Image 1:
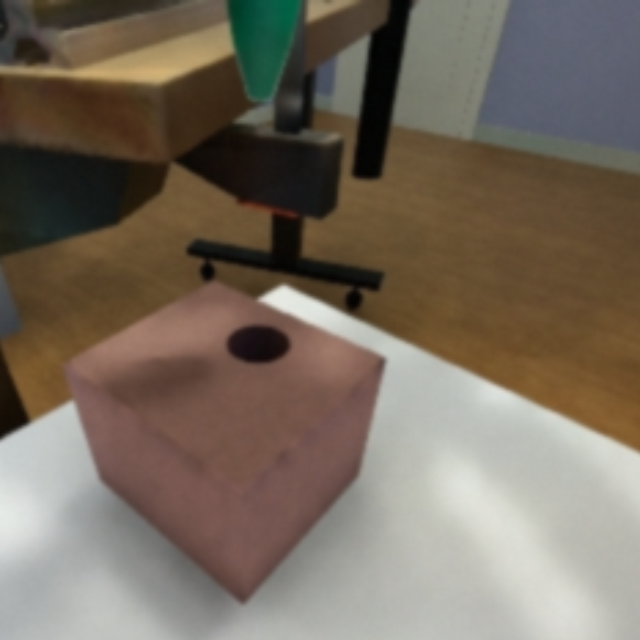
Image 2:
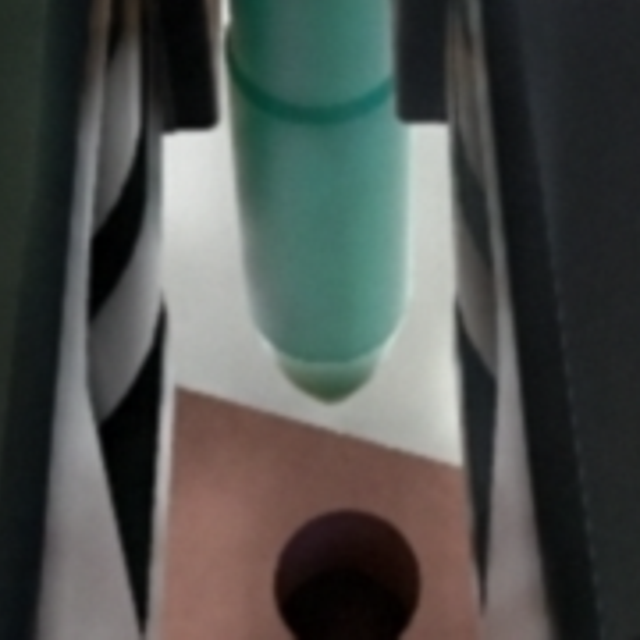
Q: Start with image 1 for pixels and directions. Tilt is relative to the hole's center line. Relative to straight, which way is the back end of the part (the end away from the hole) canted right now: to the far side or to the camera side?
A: Far side

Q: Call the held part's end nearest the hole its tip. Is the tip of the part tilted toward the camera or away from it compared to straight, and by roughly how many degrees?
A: Toward the camera, 7°

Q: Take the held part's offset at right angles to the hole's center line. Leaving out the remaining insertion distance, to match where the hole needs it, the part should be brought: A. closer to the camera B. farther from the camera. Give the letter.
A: A
